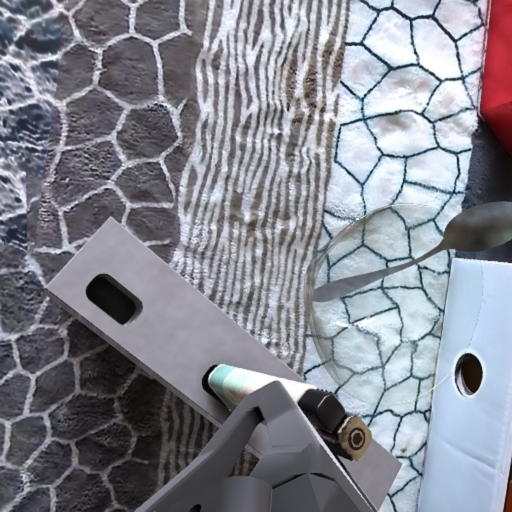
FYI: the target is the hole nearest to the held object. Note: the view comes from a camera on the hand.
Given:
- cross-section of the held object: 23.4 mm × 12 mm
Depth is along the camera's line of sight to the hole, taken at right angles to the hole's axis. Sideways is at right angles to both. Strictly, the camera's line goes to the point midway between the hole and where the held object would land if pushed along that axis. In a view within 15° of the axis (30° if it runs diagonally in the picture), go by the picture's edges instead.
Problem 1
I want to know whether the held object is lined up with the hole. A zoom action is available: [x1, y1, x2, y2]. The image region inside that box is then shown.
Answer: [160, 260, 330, 430]
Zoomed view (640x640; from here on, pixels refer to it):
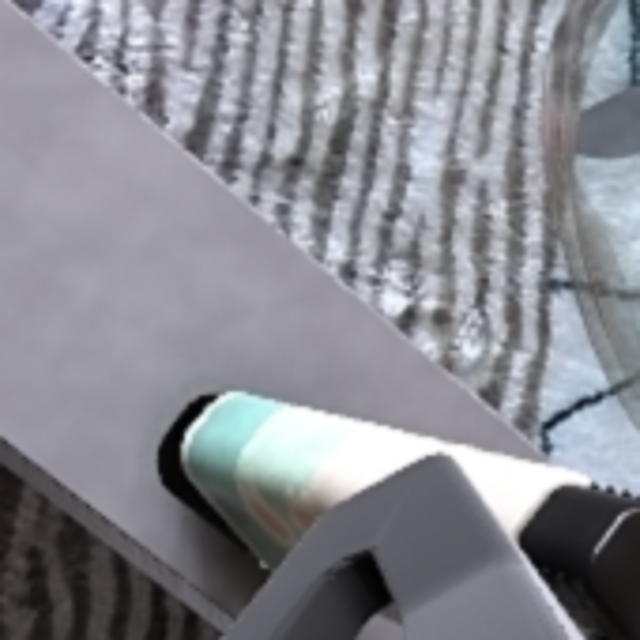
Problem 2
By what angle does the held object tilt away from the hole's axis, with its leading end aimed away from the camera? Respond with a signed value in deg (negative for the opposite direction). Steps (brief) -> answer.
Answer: Leading end at (259, 483)
50 mm back along its center line: (494, 560)
If it were straight, that would be at (453, 551)
The difference has a component of 42.7 px further from the camera
At about 9.44 px/mm, that's 42.7 / 9.44 = 4.5 mm
Its tail end leans asin(4.5 / 50) = 5° that way, so its leading end points nearer to the camera
Answer: -5
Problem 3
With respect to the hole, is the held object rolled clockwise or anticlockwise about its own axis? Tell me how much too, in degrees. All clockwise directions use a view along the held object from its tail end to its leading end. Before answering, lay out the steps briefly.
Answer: Across its leading end, its midline runs from (225, 522) to (293, 446)
Matched to the hole, that would run from (230, 527) to (288, 441)
So it's rolled about 9° clockwise
Answer: 9 deg clockwise
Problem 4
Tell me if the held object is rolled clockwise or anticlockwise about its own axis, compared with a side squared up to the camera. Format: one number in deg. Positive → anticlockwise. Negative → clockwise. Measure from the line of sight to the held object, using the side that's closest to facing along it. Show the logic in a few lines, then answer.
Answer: Across its leading end, its midline runs from (225, 522) to (293, 446)
Square to the camera, that would run from (243, 534) to (275, 433)
So it's rolled about 27° clockwise
Answer: -27
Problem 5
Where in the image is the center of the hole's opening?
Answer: (250, 483)
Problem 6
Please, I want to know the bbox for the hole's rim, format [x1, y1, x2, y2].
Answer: [157, 394, 339, 572]
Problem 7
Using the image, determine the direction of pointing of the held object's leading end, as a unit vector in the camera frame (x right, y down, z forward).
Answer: [-0.49, 0.09, 0.87]
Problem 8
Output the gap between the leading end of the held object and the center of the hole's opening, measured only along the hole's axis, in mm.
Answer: 1.8
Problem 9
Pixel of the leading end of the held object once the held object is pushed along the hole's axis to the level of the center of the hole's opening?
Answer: (254, 481)
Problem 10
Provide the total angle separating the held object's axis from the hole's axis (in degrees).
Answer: 5
